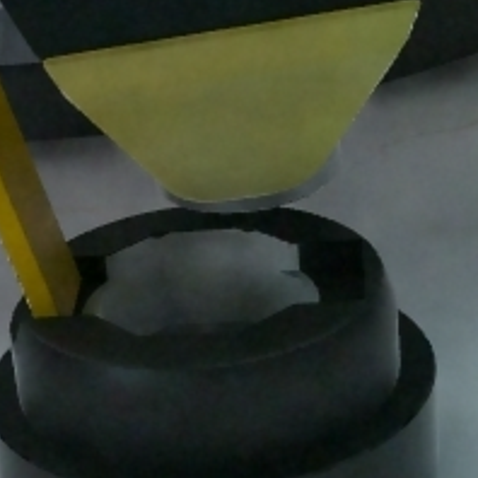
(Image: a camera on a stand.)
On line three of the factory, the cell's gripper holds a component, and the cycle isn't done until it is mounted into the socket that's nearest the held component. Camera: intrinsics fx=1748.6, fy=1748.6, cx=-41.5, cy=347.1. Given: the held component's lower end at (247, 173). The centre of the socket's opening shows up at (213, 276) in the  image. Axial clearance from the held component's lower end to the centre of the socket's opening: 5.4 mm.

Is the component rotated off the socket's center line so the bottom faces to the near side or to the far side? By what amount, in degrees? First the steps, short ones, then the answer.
Bottom at (247, 173)
10 mm back along its center line: (239, 95)
If it were straight, that would be at (241, 94)
The difference has a component of 0.3 px to the near side
At about 3.07 px/mm, that's 0.3 / 3.07 = 0.1 mm
Its rear end leans asin(0.1 / 10) = 1° that way, so its bottom points to the far side
=> far side, 1°
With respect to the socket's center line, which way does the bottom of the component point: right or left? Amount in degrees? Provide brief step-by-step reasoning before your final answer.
Bottom at (247, 173)
10 mm back along its center line: (239, 95)
If it were straight, that would be at (241, 94)
The difference has a component of 2.6 px left
At about 8.71 px/mm, that's 2.6 / 8.71 = 0.3 mm
Its rear end leans asin(0.3 / 10) = 2° that way, so its bottom points right
=> right, 2°
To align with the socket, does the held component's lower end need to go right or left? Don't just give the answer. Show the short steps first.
Bottom at (247, 173), socket at (213, 276)
Gap along the axis ≈ 5.4 mm
Pushed straight in, it lands at (251, 214)
Its miss has a component of 43.2 px right
Scale that way ≈ 8.66 px/mm
Offset = 43.2 / 8.66 = 5.0 mm
=> left
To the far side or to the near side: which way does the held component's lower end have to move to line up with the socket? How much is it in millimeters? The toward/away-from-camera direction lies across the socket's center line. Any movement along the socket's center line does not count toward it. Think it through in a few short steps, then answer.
Bottom at (247, 173), socket at (213, 276)
Gap along the axis ≈ 5.4 mm
Pushed straight in, it lands at (251, 214)
Its miss has a component of 58.4 px to the far side
Scale that way ≈ 3.69 px/mm
Offset = 58.4 / 3.69 = 15.8 mm
=> near side, 15.8 mm
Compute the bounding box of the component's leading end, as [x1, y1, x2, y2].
[156, 136, 341, 214]
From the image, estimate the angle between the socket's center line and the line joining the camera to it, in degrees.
63°
